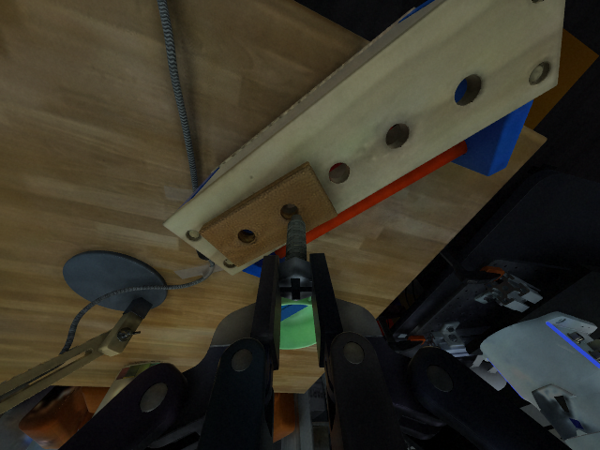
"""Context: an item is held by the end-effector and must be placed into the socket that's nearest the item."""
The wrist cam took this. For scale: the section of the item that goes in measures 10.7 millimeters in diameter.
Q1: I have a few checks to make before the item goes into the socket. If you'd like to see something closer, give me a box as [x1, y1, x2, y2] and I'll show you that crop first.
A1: [250, 160, 350, 260]
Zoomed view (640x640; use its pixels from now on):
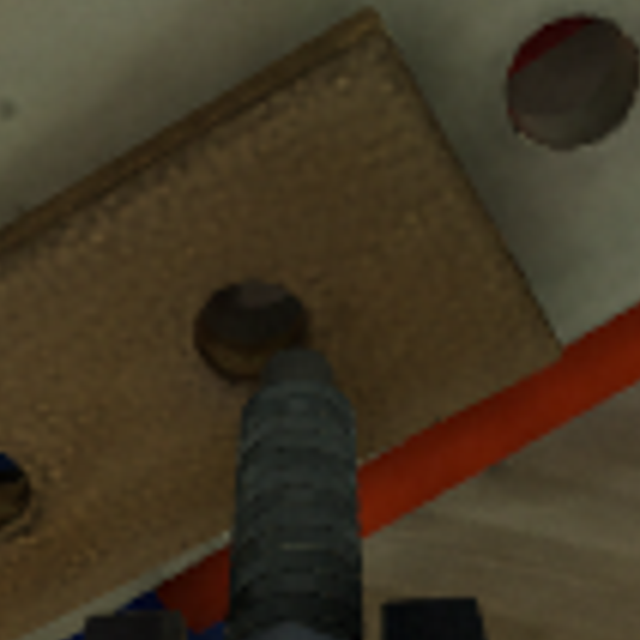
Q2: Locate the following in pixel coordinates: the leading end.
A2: [298, 375]
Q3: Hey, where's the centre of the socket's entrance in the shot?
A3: [252, 335]
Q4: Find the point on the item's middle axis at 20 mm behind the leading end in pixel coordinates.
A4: [296, 513]
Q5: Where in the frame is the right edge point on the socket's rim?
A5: [311, 330]
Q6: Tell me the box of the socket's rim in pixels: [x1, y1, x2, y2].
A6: [194, 283, 311, 384]
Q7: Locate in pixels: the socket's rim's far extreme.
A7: [257, 384]
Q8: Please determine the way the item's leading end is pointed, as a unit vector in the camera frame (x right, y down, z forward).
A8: [-0.01, -0.63, 0.78]
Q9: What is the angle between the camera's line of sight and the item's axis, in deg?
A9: 37
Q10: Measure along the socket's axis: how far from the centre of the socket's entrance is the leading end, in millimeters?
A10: 8 mm
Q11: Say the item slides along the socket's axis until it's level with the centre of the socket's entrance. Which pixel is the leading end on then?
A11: [293, 335]
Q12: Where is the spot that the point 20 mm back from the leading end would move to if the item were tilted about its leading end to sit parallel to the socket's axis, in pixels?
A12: [311, 496]
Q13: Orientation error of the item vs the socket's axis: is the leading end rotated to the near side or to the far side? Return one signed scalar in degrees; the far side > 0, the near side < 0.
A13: -5
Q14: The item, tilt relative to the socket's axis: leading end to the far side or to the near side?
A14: Near side
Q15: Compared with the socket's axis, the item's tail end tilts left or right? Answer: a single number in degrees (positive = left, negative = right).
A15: 4
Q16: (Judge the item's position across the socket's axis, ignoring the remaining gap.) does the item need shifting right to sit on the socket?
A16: no
